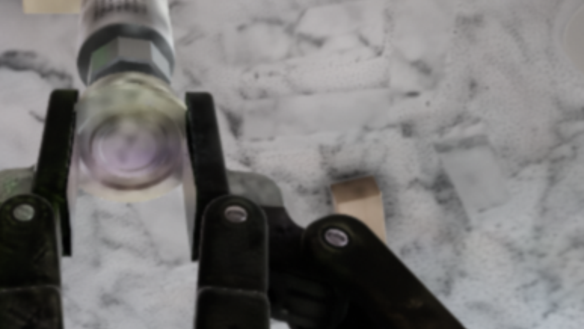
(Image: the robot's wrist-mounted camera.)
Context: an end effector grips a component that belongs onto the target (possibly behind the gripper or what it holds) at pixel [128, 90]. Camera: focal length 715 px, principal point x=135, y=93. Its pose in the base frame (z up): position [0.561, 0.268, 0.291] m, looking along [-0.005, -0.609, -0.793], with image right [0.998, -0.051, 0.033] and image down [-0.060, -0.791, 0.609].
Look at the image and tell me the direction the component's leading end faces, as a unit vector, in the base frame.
[0.02, -0.07, -1.00]
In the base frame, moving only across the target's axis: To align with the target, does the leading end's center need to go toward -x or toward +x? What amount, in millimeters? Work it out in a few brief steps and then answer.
Move to the right ≈ 0.1 mm, along [1.00, -0.02, 0.00]
Move away from the viewer ≈ 2.6 mm, along [-0.02, -1.00, 0.00]
x: 0.1 × 1.0 + 2.6 × -0.02 = 0.0 mm
Answer: 0.0 mm
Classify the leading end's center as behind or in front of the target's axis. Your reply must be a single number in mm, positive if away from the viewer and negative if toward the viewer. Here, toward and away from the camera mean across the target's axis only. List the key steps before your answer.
Leading end at x=129, y=118, target at x=128, y=90
Gap along the axis ≈ 15.1 mm
Pushed straight on, it lands at x=128, y=83
Its miss has a component of 7.5 px toward the viewer
Scale that way ≈ 2.9 px/mm
Offset = 7.5 / 2.9 = 2.6 mm
Answer: -2.6
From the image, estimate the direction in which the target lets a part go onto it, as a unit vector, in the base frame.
[0.00, 0.00, -1.00]
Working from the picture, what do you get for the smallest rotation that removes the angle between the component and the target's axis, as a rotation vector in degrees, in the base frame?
[4, 1, 0]
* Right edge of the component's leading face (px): x=185, y=116
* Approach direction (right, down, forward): [-0.03, -0.61, 0.79]
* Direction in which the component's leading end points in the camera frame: [-0.01, -0.56, 0.83]
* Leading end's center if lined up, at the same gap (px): x=130, y=125
